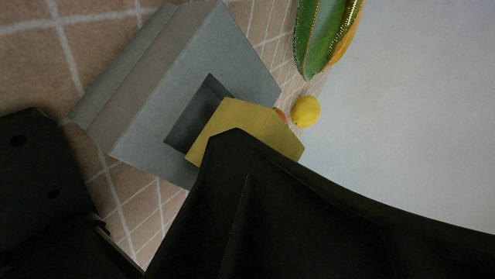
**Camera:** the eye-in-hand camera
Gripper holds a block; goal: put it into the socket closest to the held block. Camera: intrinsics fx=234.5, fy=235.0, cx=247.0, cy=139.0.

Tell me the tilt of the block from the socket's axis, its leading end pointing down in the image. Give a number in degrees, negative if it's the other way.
-0.2
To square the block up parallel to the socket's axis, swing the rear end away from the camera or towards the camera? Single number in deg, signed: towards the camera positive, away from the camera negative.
0.1
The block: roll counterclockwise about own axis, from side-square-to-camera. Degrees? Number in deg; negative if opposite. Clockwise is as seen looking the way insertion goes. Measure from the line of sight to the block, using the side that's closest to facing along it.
-10.7
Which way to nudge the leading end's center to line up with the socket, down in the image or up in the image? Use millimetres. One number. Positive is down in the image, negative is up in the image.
-4.8
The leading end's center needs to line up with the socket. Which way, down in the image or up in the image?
up
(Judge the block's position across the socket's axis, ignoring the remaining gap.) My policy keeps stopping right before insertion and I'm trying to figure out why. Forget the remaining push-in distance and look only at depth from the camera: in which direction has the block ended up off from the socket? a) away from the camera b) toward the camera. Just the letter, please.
a
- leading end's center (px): (226, 142)
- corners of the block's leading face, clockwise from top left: (224, 94), (259, 130), (227, 182), (183, 157)
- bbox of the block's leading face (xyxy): [183, 94, 259, 182]
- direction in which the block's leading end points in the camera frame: [-0.69, -0.27, 0.67]
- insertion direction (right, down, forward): [-0.69, -0.27, 0.67]
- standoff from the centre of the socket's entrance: 5.2 mm
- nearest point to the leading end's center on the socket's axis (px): (219, 129)
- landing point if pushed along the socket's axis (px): (220, 139)
